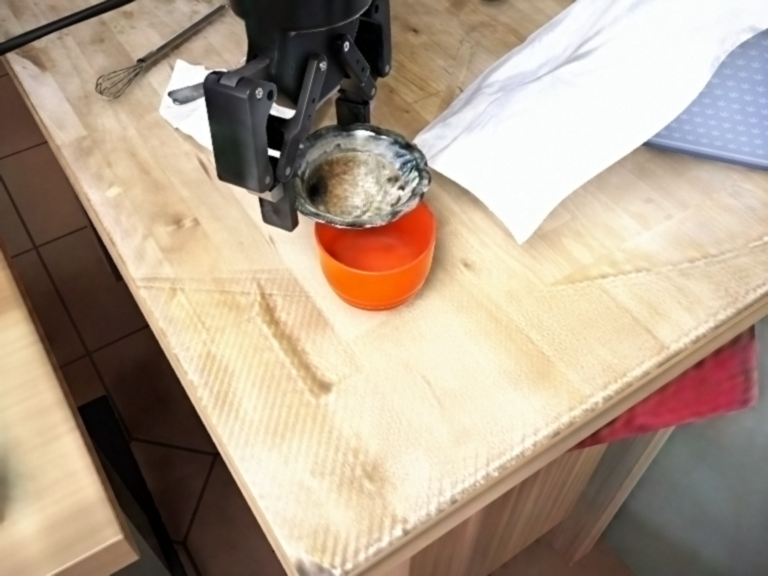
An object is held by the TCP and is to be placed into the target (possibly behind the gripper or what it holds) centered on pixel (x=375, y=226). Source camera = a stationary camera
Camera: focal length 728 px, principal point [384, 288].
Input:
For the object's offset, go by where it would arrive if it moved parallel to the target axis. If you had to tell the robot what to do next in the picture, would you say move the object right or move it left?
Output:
I'd say move it right.

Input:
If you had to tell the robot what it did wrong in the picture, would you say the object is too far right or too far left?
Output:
I'd say it's too far left.

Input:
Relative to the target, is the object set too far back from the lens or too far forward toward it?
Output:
Too far back from the lens, 17 mm.

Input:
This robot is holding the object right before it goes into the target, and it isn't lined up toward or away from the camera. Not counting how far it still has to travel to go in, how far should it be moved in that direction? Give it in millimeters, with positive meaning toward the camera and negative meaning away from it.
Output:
+17 mm

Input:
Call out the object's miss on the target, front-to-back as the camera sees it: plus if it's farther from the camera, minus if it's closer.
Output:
+17 mm
